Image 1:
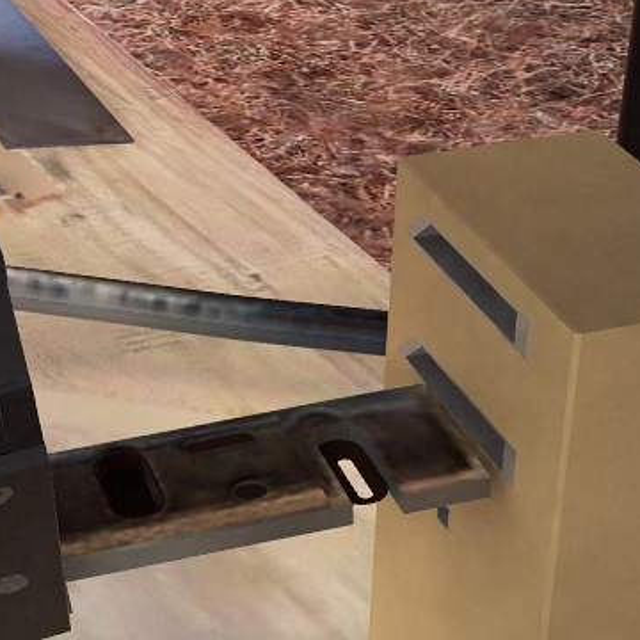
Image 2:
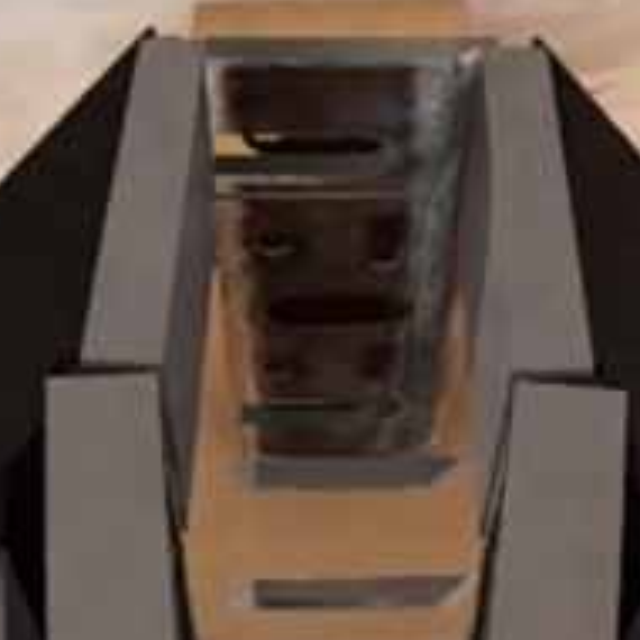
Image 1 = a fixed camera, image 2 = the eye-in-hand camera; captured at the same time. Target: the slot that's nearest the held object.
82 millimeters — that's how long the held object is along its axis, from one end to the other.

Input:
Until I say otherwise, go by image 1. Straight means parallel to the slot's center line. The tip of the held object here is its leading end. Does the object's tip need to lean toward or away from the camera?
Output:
It needs to lean away from the camera.
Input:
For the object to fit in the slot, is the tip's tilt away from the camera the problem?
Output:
No
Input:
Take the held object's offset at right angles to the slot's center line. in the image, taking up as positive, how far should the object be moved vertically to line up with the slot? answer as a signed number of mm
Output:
+4 mm
